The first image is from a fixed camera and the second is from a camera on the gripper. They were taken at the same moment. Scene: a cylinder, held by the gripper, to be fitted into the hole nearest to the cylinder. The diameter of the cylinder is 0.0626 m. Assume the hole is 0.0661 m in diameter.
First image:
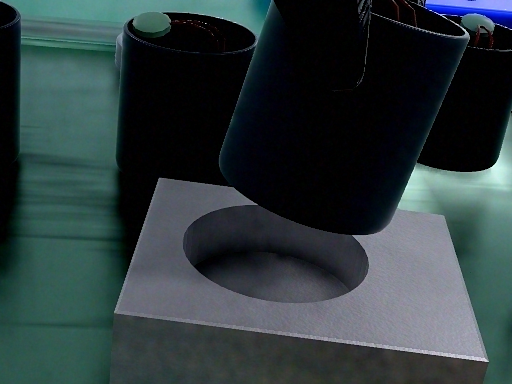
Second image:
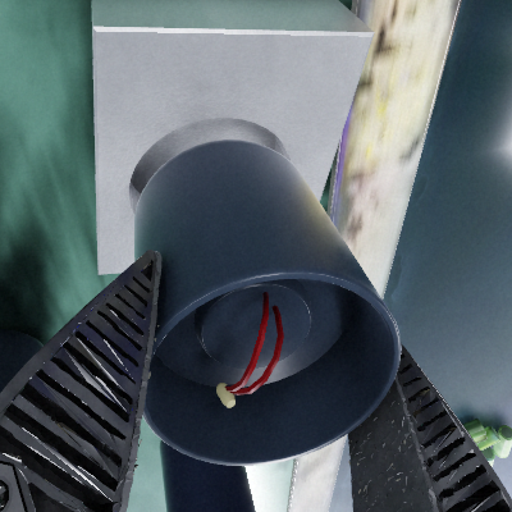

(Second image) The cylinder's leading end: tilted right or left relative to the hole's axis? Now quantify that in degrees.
Right, 1°
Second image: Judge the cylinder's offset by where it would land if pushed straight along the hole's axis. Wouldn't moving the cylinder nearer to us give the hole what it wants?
No
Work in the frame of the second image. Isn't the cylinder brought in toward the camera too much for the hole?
Yes
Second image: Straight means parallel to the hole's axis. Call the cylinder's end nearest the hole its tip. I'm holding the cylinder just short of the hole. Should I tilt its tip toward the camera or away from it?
Toward the camera.
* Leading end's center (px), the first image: (303, 191)
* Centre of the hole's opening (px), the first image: (276, 249)
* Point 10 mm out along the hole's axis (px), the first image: (280, 224)
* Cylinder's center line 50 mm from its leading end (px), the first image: (355, 55)
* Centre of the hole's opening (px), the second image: (212, 187)
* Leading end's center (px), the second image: (223, 217)
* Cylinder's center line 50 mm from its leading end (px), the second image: (254, 320)
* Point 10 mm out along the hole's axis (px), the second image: (217, 204)
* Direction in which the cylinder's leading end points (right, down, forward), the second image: [-0.12, -0.42, 0.90]
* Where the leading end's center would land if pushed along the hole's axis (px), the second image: (209, 175)
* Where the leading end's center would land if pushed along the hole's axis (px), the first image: (293, 249)
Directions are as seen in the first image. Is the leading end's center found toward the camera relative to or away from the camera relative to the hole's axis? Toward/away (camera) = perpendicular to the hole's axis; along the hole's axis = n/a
Away
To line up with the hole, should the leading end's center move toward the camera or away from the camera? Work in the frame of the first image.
Toward
